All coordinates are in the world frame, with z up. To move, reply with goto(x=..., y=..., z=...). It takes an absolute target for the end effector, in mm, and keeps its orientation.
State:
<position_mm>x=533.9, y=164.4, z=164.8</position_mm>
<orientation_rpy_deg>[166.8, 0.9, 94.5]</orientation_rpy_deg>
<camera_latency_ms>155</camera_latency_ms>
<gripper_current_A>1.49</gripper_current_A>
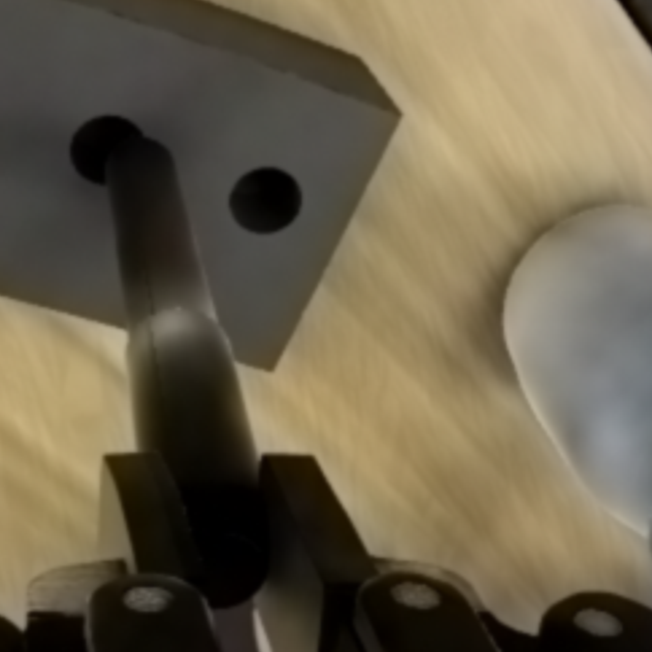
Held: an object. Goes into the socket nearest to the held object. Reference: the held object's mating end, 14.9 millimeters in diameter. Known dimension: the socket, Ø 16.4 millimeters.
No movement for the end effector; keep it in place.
goto(x=533.9, y=164.4, z=164.8)
